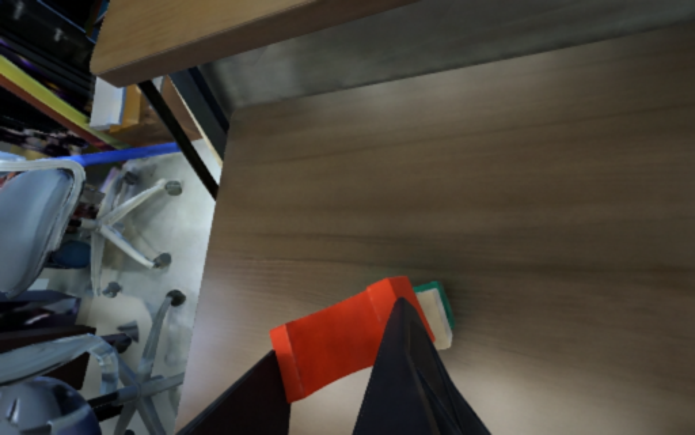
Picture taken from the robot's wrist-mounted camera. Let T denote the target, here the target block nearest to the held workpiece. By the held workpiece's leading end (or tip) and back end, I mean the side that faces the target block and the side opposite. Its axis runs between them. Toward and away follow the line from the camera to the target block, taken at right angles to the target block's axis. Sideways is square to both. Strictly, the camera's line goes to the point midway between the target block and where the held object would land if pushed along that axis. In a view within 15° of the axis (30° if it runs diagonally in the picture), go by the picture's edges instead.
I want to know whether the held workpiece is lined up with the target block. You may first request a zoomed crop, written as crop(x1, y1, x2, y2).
crop(260, 155, 540, 435)
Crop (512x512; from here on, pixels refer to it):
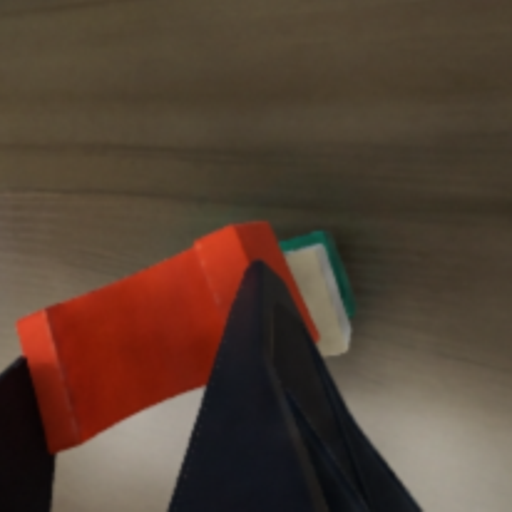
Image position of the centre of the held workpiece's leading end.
x=188, y=317
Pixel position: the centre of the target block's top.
x=229, y=320
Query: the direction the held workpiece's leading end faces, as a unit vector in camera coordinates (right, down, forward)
[0.44, 0.17, 0.88]
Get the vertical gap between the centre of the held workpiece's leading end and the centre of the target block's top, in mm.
25.9
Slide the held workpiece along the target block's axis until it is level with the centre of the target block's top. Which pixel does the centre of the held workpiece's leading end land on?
x=216, y=305
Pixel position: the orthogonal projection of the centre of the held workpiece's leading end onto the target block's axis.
x=203, y=335
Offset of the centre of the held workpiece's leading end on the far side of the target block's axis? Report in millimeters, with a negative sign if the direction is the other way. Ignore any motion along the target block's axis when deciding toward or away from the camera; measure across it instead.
1.8
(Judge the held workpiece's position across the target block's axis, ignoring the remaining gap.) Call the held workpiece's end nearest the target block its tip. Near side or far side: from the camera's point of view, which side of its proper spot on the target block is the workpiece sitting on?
Far side
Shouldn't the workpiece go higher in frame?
No
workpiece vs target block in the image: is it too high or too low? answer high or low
high
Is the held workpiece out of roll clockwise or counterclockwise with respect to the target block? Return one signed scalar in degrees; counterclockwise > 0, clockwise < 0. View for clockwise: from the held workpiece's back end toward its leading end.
7
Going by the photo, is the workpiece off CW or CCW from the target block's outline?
It's off 7° CCW.
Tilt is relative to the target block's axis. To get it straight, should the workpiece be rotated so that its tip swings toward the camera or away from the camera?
Away from the camera
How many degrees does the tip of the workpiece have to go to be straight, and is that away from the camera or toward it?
4°, away from the camera
